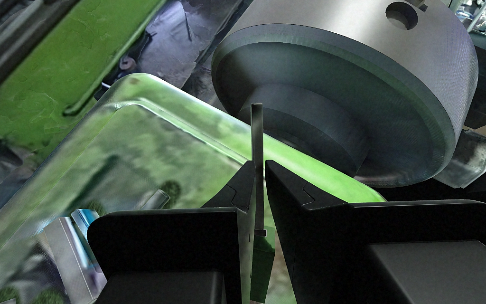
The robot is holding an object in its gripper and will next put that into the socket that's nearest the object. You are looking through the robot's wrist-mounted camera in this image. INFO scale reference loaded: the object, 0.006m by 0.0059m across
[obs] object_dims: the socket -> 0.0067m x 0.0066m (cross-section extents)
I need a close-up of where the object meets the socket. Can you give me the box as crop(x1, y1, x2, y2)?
crop(210, 160, 310, 260)
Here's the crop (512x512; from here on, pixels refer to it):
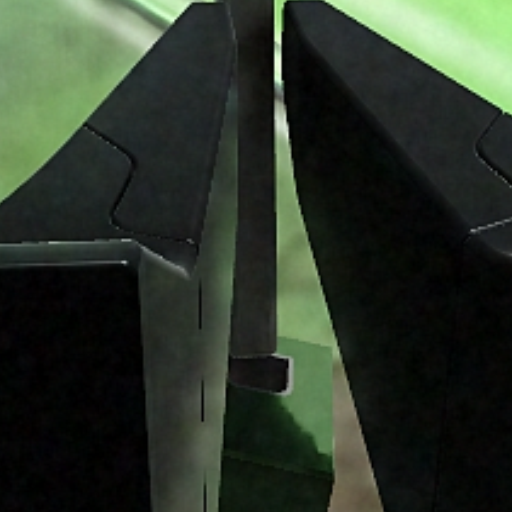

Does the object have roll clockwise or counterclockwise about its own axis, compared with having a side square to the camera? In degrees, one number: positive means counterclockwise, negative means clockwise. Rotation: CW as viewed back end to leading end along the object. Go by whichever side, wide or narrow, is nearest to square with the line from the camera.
7

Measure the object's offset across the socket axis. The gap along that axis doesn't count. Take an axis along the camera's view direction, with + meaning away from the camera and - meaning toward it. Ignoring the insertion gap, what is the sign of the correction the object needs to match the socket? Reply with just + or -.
-

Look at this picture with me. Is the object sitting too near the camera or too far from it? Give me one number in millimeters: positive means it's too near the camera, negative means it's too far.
-3 mm

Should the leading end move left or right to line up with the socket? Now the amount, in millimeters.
Right, 1 mm

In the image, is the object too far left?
Yes

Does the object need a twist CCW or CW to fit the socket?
It needs a 12° twist CW.

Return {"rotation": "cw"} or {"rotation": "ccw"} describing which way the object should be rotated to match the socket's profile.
{"rotation": "cw"}

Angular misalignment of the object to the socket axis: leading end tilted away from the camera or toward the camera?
Away

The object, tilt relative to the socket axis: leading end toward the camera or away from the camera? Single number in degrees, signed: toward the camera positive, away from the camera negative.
-2

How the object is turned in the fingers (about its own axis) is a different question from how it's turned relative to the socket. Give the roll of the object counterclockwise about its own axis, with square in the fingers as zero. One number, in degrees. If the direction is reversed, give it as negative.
3

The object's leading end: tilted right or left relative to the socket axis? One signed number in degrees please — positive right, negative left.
10

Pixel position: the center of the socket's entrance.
(259, 370)

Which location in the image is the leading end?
(250, 346)

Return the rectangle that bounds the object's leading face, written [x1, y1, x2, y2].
[222, 329, 279, 363]

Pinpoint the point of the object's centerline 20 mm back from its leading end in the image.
(247, 191)

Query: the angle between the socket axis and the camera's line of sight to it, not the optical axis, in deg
56°

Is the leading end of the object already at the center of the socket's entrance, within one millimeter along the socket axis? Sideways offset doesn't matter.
Yes

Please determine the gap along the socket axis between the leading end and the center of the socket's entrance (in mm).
1 mm

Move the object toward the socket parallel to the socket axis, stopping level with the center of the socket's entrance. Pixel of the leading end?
(249, 350)

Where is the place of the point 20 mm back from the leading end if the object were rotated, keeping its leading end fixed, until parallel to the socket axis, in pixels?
(278, 192)
